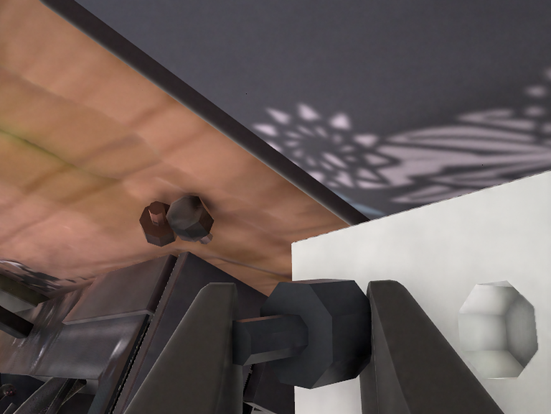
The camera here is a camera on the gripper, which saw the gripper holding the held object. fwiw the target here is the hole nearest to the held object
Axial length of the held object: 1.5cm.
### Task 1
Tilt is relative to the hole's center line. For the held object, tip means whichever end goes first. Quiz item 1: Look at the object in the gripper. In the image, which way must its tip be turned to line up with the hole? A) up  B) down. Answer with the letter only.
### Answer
B
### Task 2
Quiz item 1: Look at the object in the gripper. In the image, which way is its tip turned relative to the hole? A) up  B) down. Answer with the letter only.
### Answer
A
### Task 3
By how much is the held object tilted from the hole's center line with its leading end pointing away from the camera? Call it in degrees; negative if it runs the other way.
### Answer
11
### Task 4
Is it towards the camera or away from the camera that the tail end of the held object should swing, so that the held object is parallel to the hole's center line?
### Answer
Away
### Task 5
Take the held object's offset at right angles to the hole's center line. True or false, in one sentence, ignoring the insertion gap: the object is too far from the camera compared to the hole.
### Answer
True, it is too far from the camera.
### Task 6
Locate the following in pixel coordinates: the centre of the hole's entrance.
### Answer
[495, 329]
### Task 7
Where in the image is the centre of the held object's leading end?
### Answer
[346, 326]
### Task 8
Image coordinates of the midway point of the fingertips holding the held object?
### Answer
[301, 320]
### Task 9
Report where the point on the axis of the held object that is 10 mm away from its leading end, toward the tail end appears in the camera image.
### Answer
[274, 337]
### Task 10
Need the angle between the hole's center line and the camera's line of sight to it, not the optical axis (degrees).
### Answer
39°
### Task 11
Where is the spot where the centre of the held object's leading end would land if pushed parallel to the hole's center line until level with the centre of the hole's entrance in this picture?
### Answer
[479, 328]
